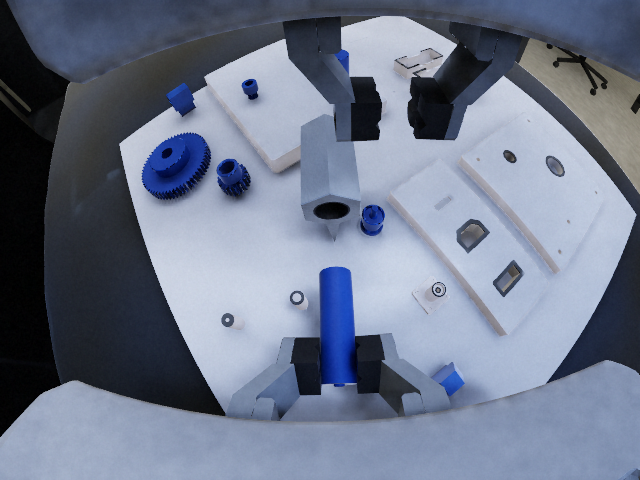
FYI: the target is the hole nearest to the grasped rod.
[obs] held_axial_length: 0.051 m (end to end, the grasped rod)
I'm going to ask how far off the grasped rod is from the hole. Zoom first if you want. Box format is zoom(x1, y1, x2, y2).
zoom(210, 140, 460, 390)
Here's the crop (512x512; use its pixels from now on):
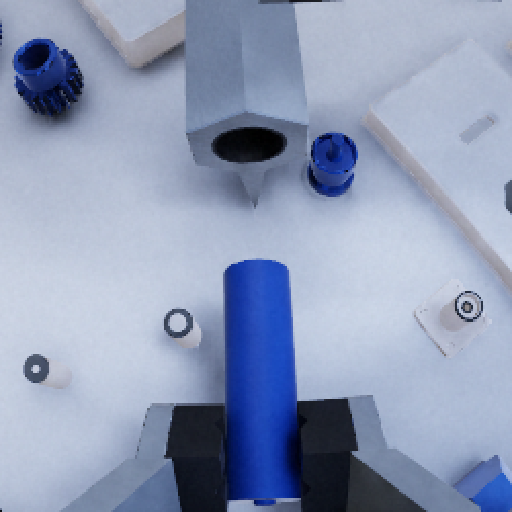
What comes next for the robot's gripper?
Tilt the grasped rod's back end 10° away from the viewer, pivoting on its leading end. Shift the grasped rod 2 mm toward the viewer. Then guide it straight in.
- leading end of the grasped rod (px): (256, 271)
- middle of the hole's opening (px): (249, 145)
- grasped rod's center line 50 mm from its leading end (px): (263, 502)
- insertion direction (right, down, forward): [-0.04, -0.92, 0.38]
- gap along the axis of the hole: 30 mm
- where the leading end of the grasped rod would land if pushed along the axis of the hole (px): (249, 150)
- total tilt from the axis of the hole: 10°
